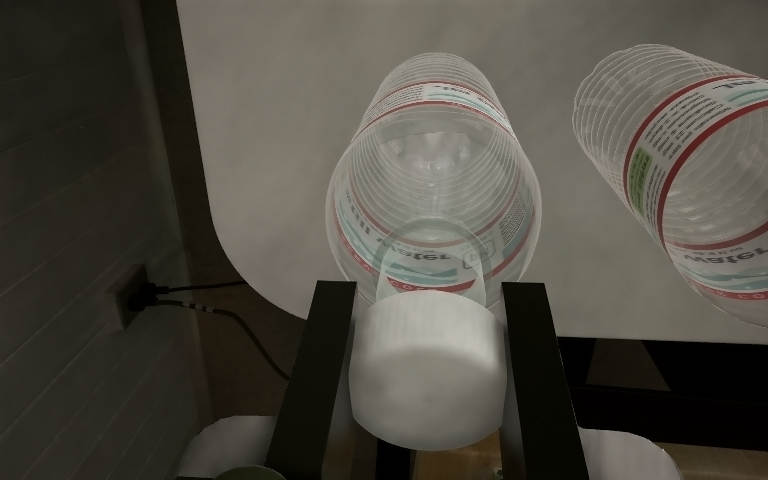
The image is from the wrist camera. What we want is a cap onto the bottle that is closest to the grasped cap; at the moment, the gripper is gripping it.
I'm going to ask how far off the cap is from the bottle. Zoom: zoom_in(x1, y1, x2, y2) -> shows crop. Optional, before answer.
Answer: zoom_in(290, 10, 670, 390)
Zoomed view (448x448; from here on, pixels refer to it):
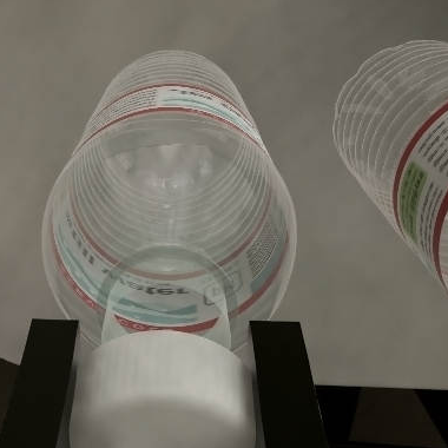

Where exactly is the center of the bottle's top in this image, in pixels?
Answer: (166, 313)

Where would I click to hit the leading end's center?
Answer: (162, 401)

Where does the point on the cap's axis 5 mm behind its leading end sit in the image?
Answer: (162, 427)

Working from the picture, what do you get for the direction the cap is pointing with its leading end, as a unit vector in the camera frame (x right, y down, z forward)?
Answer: [0.08, -0.58, 0.81]

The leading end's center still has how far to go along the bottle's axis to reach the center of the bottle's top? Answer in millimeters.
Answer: 36.5 mm

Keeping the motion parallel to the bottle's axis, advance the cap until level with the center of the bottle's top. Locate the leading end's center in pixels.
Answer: (166, 290)

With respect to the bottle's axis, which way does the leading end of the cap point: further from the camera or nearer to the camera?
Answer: nearer

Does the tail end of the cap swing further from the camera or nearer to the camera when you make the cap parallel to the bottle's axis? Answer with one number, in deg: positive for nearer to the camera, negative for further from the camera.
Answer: 11

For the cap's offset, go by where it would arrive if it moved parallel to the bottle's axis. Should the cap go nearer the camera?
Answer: No

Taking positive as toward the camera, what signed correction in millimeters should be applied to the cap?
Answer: -5.2 mm
